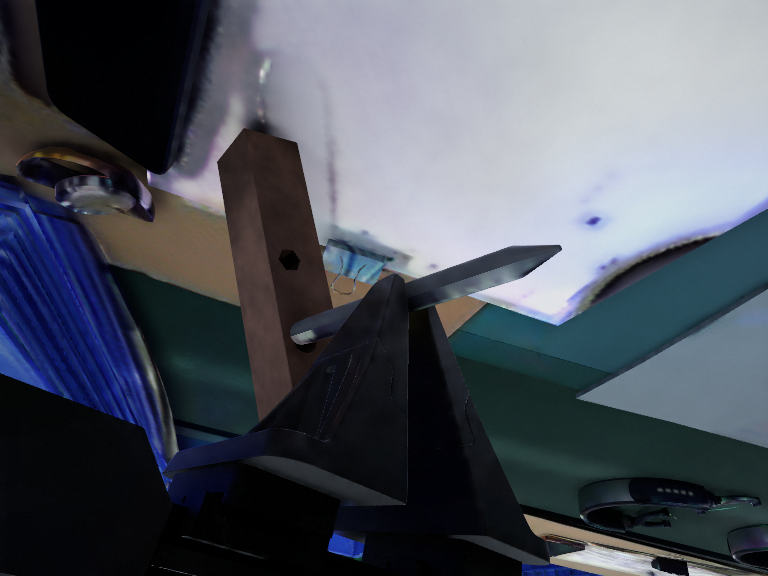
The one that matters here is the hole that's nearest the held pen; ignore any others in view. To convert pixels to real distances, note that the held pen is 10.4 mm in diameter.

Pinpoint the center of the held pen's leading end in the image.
[298, 333]

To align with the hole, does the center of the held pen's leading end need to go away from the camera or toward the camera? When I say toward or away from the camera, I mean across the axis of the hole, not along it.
Away

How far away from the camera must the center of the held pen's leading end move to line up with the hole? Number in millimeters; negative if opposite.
2.0

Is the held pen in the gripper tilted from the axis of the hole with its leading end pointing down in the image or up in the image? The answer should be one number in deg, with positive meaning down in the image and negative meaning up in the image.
-6

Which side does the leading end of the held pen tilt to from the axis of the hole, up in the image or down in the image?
Up

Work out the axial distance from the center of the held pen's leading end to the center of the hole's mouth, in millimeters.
0.7 mm

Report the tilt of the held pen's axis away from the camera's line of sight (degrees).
31°

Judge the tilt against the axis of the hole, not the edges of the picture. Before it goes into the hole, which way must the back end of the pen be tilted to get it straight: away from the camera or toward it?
The back end must be tilted 6° away from the camera.

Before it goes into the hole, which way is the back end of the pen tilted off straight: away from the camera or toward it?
The back end is tilted 6° toward the camera.

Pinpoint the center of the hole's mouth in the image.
[305, 339]

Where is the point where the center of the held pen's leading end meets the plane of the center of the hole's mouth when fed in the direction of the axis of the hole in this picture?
[298, 334]

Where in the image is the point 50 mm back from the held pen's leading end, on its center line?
[371, 309]

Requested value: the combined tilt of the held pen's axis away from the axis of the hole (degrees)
8°
